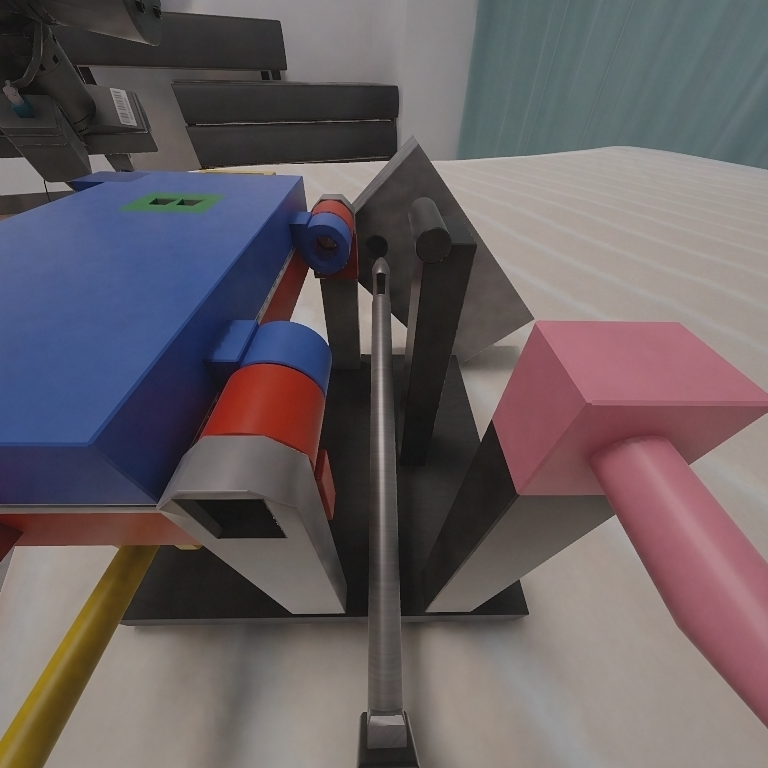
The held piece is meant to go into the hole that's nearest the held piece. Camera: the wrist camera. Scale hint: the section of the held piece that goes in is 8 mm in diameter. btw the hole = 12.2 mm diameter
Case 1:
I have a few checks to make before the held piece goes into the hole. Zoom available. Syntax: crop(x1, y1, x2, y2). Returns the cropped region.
crop(320, 200, 420, 300)
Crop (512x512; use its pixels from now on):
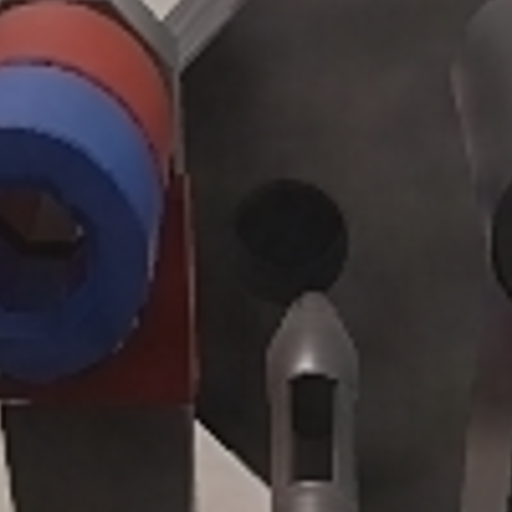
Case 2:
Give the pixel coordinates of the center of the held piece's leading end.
[311, 308]
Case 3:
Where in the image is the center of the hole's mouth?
[287, 244]
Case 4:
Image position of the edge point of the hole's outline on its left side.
[225, 243]
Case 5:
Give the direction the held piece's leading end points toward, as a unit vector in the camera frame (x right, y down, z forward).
[-0.01, -0.87, 0.49]
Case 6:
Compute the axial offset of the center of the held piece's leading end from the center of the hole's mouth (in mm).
16 mm
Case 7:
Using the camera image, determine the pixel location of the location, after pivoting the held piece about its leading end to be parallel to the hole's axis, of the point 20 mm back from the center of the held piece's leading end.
[312, 410]
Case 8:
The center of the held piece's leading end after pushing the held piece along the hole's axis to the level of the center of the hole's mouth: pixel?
[310, 238]
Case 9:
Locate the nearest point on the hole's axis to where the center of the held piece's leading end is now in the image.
[286, 313]
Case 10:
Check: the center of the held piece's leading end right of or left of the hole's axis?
right
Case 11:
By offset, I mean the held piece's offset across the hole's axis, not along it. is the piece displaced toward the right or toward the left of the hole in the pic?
toward the right
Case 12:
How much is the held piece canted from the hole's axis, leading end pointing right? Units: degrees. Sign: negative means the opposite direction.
-0.2
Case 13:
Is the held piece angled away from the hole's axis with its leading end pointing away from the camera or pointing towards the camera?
towards
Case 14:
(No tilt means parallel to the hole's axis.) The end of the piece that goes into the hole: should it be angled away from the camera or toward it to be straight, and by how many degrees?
Away from the camera, 14.8°
